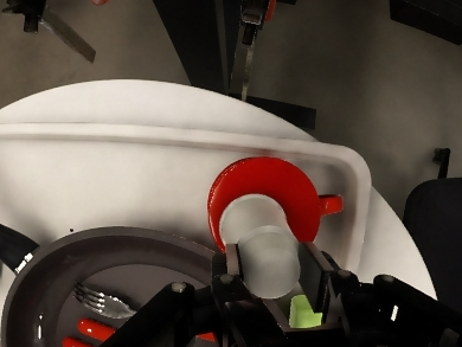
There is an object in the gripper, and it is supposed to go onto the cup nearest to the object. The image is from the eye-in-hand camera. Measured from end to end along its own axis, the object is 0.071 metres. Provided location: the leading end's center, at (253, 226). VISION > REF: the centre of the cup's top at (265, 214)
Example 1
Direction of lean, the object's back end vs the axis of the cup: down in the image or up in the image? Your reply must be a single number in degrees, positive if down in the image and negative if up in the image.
12.3

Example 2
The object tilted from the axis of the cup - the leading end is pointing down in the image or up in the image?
Up

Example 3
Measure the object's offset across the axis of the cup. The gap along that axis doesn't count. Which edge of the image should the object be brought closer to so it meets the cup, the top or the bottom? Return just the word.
top

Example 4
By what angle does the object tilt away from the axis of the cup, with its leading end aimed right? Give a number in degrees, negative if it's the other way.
-5.0

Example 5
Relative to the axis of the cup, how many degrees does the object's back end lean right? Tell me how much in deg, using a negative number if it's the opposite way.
5.0

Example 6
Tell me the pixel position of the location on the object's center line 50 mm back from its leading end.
(266, 258)

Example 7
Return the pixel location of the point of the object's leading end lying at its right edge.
(286, 226)

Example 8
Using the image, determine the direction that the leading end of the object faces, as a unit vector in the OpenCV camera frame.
[0.01, -0.31, 0.95]

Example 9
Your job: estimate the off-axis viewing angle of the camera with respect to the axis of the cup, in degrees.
8.2 degrees

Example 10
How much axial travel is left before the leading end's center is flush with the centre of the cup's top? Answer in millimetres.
Unclear when looking along the axis: about 0 to 23 mm. A side view would help.

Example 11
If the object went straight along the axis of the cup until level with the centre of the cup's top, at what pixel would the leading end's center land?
(252, 225)

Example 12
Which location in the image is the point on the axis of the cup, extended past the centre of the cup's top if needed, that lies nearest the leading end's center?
(266, 215)
